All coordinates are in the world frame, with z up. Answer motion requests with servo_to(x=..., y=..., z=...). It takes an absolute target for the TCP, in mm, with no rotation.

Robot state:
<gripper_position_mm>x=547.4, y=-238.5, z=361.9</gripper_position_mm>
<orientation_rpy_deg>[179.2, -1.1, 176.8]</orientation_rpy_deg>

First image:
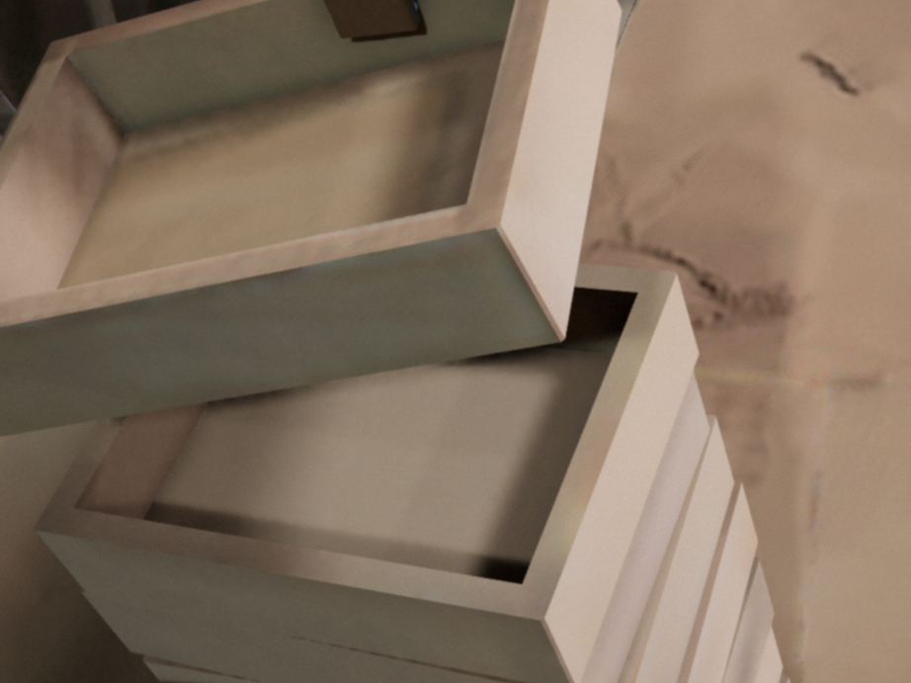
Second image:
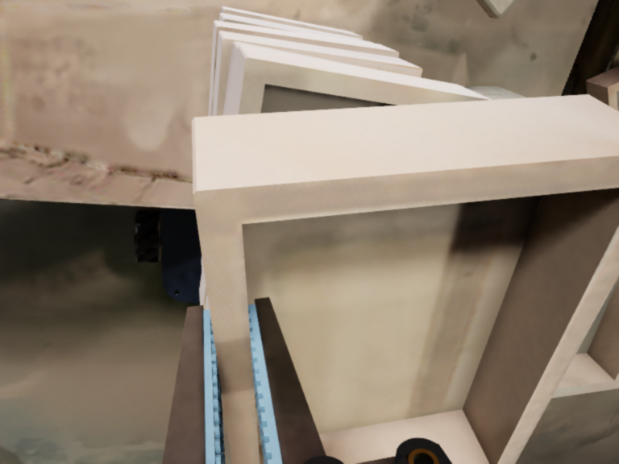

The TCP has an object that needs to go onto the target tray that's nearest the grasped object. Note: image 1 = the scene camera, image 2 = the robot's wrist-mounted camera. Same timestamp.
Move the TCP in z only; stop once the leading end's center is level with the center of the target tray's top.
servo_to(x=547.4, y=-238.5, z=288.8)

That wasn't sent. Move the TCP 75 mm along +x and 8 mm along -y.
servo_to(x=622.4, y=-246.5, z=361.9)

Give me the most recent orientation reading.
[179.2, -1.1, 176.8]
